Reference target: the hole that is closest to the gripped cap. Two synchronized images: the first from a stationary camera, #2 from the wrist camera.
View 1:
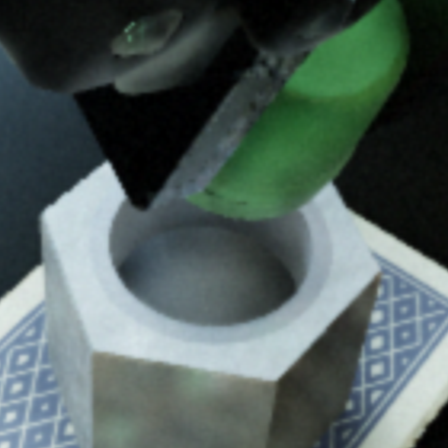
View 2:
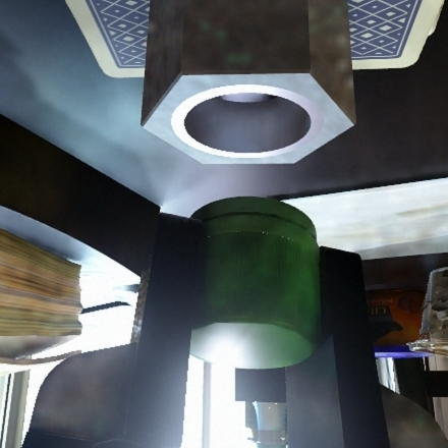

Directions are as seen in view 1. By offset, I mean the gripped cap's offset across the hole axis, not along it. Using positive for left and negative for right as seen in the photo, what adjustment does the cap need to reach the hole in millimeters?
+1 mm
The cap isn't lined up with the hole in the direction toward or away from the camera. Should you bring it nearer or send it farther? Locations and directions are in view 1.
Farther
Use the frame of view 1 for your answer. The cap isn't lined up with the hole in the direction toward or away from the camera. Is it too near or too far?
Too near
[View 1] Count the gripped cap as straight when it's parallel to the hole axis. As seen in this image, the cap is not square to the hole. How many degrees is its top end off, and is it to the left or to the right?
14 degrees, to the right
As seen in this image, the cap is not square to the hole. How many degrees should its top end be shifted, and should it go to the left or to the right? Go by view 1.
14 degrees, to the left
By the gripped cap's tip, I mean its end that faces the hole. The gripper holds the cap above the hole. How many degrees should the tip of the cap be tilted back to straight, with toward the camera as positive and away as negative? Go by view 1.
+8°
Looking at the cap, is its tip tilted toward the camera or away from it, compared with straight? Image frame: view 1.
away
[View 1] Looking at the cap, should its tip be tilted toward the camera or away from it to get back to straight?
toward
